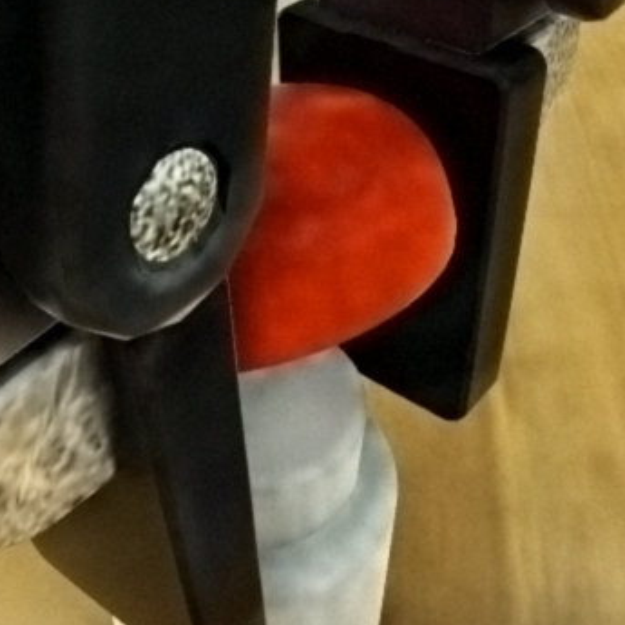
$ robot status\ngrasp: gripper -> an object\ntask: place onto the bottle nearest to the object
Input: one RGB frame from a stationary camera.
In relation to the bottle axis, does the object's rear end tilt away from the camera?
yes
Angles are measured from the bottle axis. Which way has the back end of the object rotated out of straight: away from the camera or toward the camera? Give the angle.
Away from the camera, 12°
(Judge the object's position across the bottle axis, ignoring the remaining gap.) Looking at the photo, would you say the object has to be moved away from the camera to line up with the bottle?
Yes
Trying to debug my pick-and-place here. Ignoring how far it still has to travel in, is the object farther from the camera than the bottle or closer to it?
Closer
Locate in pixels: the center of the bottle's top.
[247, 391]
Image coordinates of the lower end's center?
[261, 264]
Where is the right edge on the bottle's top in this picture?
[369, 393]
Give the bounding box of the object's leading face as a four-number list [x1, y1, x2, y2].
[75, 178, 457, 383]
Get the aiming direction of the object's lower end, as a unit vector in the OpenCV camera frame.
[0.20, 0.77, 0.61]
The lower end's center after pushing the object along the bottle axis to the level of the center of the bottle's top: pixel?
[257, 413]
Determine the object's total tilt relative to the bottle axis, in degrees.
20°
